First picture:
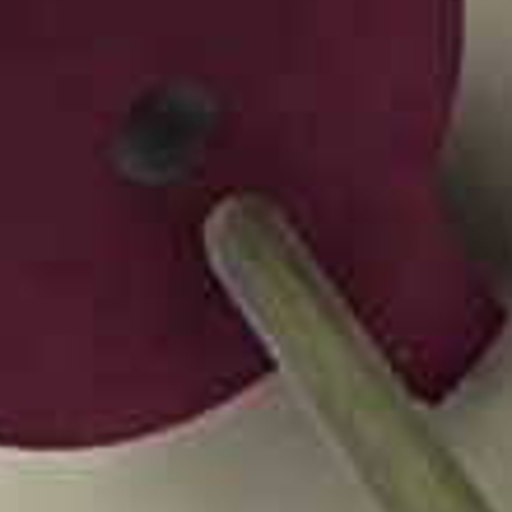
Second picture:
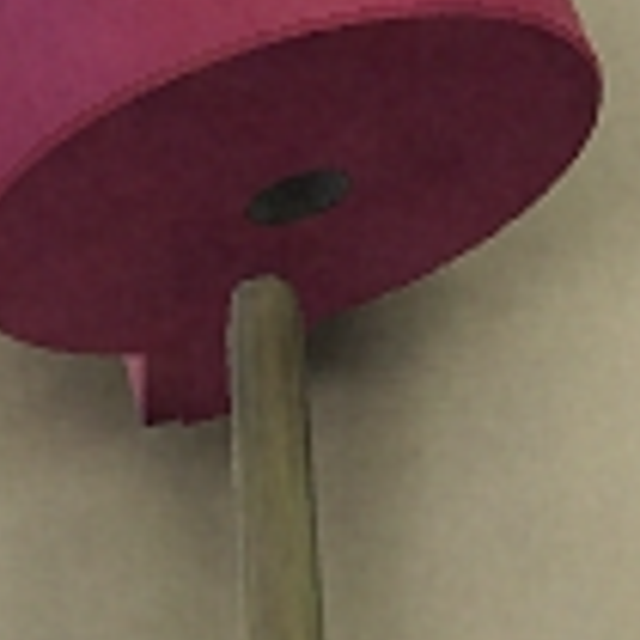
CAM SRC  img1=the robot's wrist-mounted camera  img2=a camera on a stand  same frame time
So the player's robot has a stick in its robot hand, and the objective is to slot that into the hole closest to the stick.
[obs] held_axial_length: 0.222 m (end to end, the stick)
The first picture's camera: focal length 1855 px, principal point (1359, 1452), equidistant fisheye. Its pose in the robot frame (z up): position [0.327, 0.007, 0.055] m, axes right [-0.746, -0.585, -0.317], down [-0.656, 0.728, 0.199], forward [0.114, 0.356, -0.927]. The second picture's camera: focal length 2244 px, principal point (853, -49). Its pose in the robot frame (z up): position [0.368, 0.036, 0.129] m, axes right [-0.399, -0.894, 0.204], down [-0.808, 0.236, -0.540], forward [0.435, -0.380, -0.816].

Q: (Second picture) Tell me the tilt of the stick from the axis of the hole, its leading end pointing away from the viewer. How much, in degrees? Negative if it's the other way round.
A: -1
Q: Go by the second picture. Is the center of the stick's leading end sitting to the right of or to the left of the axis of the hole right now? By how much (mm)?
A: left, 3.8 mm
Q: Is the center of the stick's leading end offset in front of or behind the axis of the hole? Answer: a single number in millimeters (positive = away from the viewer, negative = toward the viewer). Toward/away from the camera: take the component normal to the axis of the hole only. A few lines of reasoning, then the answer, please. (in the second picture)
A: The second picture: leading end at (263, 283), hole at (299, 197)
The first picture: leading end at (230, 216), hole at (163, 133)
Let g be the gap along the axis, d the offset away from the second picture's camera, and s the offset to the right in the second picture
s ≈ -3.8 mm
In the second picture it looks 4.5 mm out along the axis: 0.9 g + 0.43 d + 0.01 s = 4.5
In the first picture it looks 6.7 mm out along the axis: 0.49 g + 0.83 d - 0.26 s = 6.7
Solving: g = 2.4 mm, d = 5.4 mm
Final answer: 5.4
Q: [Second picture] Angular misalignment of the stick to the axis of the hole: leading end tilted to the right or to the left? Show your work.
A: Leading end at (263, 283)
10 mm back along its center line: (271, 435)
If it were straight, that would be at (308, 424)
The difference has a component of 38.6 px to the left
At about 16.87 px/mm, that's 38.6 / 16.87 = 2.3 mm
Its back end leans asin(2.3 / 10) = 13° that way, so its leading end points to the right
Final answer: right
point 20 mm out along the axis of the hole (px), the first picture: (313, 229)
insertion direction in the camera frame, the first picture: [-0.75, -0.66, 0.11]
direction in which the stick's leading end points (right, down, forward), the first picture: [-0.61, -0.79, -0.02]
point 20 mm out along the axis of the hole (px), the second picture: (398, 487)
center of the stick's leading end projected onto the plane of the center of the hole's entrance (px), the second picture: (252, 251)
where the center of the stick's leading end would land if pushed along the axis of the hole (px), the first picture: (214, 205)
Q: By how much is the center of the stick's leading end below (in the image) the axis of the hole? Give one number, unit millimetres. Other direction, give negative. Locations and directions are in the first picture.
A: 1.9
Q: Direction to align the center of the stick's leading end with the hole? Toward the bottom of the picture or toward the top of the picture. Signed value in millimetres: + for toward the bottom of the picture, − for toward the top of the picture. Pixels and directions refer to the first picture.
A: -1.9
